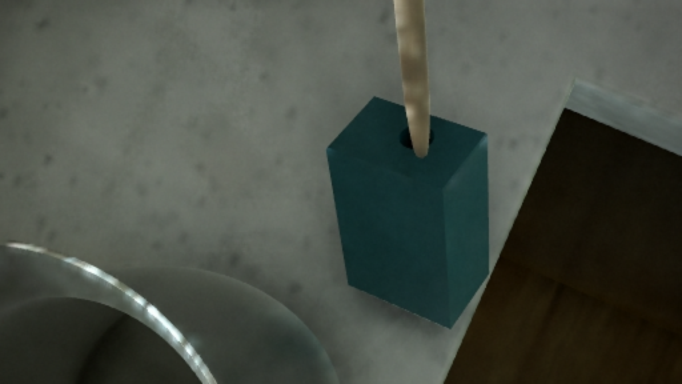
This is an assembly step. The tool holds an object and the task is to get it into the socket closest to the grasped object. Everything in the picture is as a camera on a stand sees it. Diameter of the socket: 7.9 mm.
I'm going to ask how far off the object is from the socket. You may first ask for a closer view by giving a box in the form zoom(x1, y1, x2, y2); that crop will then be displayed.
zoom(360, 50, 540, 230)
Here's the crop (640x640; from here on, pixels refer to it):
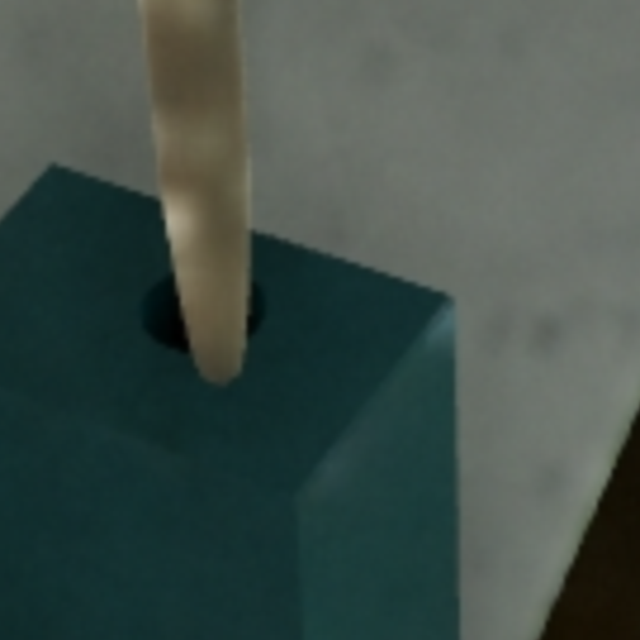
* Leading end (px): (220, 376)
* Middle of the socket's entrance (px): (203, 309)
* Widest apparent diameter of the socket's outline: 129 px
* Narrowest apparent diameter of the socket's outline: 85 px
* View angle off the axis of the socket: 48.4°
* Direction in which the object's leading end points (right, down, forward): [0.12, 0.72, 0.69]
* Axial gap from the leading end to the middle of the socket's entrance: 2.2 mm
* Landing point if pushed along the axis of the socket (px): (222, 402)
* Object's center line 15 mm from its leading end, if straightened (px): (206, 182)
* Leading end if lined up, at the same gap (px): (200, 283)

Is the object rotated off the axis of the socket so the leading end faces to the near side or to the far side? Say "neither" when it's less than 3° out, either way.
neither

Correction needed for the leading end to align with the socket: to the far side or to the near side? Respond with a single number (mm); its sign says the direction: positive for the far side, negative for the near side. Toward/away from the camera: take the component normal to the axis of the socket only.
8.5

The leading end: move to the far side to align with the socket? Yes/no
Yes

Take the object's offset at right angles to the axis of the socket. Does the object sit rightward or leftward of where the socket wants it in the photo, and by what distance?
Rightward, 0.8 mm
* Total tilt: 0.6°
